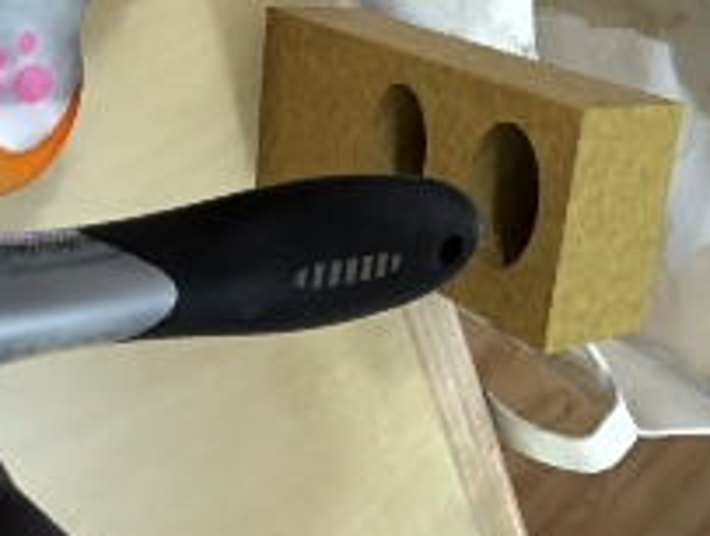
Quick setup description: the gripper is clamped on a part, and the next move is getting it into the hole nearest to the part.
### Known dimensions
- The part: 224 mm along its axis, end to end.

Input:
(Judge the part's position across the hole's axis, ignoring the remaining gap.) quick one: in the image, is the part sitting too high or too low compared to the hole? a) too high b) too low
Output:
b
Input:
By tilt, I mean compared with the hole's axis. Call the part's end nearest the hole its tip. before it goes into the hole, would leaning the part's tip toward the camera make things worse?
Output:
no
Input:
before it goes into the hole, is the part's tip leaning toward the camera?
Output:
no
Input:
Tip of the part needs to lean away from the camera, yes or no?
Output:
No
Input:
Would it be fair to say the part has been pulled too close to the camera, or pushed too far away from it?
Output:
pulled
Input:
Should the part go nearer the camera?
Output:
No
